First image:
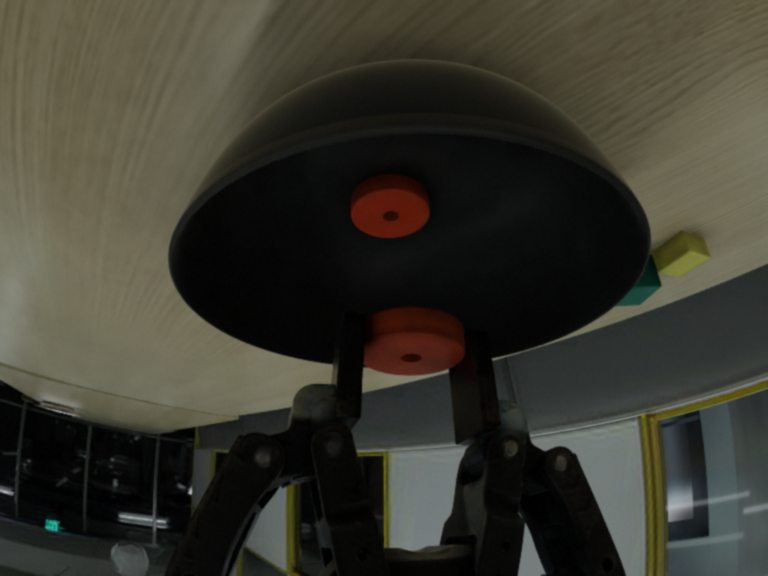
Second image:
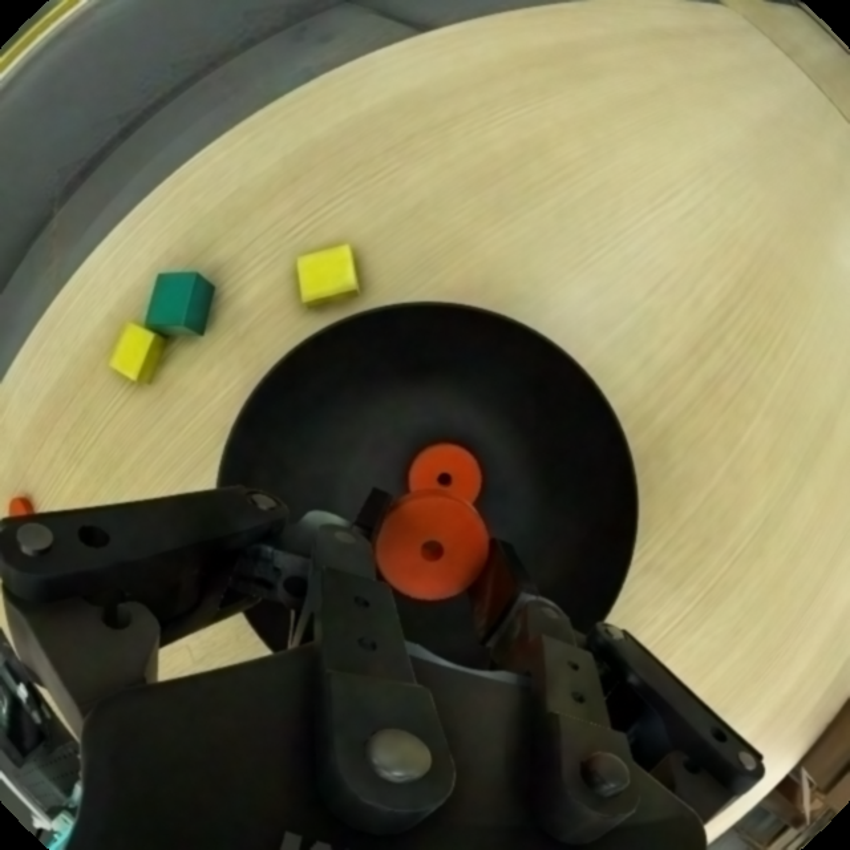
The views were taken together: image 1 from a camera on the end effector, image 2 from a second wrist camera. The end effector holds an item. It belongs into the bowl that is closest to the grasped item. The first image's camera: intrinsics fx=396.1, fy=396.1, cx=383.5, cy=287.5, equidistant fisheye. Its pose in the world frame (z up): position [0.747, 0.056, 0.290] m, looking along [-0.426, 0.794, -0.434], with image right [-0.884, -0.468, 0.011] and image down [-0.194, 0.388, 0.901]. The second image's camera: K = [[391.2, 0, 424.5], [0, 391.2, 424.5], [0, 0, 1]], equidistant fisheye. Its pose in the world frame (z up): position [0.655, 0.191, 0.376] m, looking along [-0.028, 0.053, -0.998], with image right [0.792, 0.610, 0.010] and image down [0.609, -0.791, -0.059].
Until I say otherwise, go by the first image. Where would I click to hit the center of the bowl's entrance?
(412, 311)
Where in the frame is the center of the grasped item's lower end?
(410, 331)
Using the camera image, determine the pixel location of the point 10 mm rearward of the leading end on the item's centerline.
(411, 357)
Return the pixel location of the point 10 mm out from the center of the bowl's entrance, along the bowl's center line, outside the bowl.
(413, 337)
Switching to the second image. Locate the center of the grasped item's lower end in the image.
(430, 539)
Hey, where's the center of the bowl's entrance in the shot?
(428, 530)
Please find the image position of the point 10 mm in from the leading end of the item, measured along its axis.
(432, 550)
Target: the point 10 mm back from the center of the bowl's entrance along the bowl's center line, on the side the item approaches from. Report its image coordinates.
(429, 536)
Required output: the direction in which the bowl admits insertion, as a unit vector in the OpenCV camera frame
[-0.01, 0.06, 1.00]
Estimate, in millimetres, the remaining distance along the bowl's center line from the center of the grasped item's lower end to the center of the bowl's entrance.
8.2 mm
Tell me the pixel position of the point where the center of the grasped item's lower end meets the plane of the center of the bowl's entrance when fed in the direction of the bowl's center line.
(430, 534)
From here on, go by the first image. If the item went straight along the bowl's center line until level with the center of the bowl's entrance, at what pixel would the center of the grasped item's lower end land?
(410, 309)
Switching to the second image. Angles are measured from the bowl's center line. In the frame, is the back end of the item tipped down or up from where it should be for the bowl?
down
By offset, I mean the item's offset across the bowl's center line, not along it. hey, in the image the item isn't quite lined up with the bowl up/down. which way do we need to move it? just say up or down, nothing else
up
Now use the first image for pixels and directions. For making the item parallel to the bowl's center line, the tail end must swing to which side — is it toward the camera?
no
